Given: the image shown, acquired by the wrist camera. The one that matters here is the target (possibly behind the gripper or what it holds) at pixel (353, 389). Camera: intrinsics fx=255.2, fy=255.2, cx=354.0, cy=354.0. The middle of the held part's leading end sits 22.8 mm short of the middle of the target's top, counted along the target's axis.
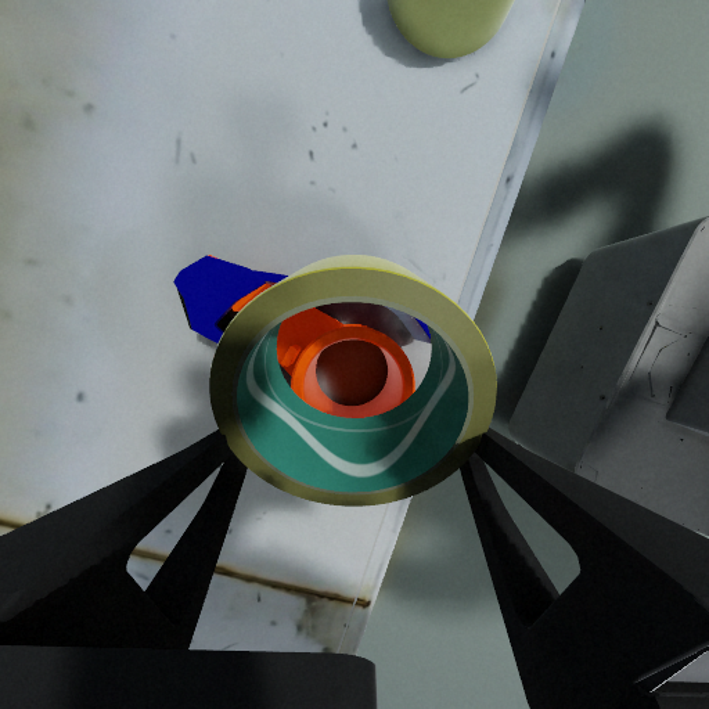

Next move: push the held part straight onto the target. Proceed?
No. Swing the held part's rear end 18° up in the image, pivoting on its leading end. Move the held part 22.6 mm down in the image. Then guide it straight on.

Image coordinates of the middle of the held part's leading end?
(353, 356)

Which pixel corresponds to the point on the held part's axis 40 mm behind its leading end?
(352, 405)

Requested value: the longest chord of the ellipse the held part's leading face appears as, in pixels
193 px

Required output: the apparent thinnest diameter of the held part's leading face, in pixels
175 px

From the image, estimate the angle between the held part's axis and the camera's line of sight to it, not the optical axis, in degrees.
25°

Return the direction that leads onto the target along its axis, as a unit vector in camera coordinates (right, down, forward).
[-0.03, -0.12, 0.99]

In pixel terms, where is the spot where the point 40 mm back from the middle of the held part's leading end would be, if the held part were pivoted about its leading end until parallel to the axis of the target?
(356, 372)

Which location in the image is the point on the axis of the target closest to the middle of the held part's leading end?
(354, 400)

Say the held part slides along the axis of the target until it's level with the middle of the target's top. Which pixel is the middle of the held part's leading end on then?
(352, 351)
